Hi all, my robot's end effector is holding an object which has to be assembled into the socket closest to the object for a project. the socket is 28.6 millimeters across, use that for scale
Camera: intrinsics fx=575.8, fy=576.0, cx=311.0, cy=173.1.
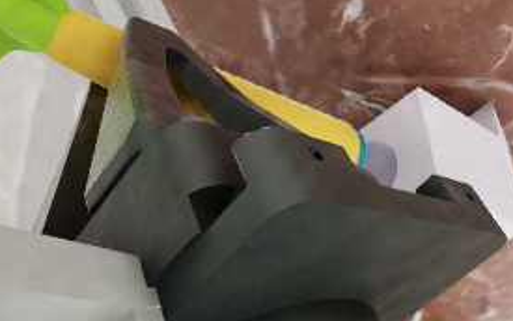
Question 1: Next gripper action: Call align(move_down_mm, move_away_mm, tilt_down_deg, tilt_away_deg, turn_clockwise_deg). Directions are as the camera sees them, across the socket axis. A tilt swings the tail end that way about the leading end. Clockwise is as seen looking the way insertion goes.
align(0.5, -3.7, 0, 1, 0)
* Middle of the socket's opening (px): (368, 176)
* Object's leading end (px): (341, 163)
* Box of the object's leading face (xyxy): [318, 129, 367, 197]
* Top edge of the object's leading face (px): (357, 130)
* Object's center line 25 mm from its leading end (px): (288, 138)
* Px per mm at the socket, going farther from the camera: 1.7
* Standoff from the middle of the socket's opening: 1.08 cm
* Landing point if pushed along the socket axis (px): (363, 172)
